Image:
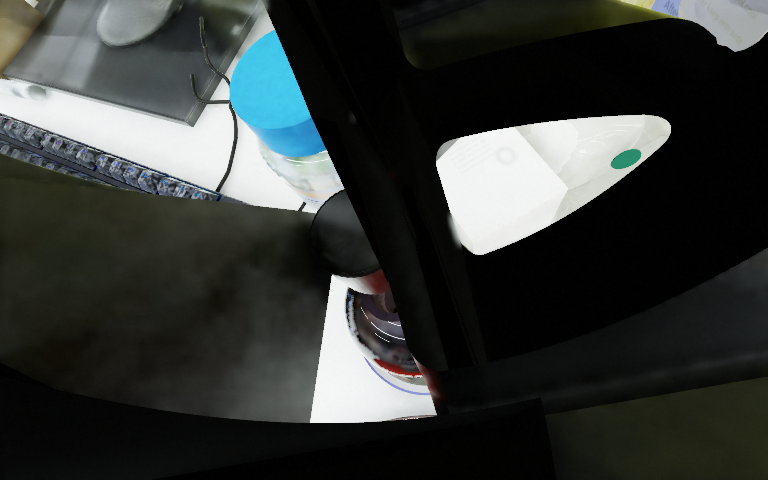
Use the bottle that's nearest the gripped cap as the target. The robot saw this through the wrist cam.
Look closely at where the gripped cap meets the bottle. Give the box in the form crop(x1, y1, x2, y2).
crop(280, 170, 490, 380)
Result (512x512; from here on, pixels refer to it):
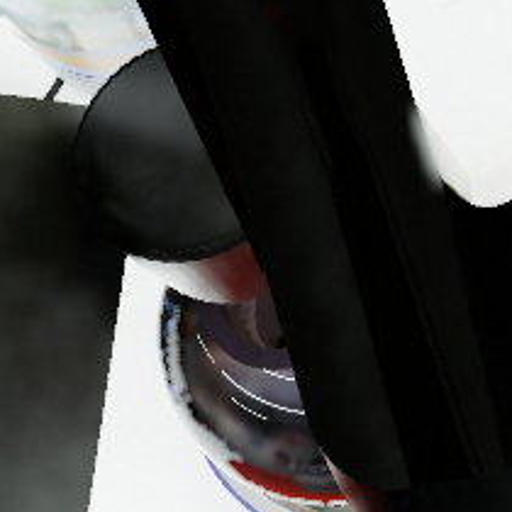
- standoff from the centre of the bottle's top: 10 mm
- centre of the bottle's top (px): (276,286)
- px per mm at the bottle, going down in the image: 7.4
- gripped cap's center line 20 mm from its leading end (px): (185,140)
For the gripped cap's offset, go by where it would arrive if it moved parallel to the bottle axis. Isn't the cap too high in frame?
Yes
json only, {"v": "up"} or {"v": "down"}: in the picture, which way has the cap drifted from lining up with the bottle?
{"v": "up"}
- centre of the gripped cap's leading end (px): (235,200)
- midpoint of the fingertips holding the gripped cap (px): (200,111)
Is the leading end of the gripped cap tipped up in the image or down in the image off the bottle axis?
down
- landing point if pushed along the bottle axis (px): (253,222)
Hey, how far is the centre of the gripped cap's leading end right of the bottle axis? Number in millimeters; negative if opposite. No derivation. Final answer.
-3
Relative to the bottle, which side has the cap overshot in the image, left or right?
Left
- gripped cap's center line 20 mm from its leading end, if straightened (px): (189,146)
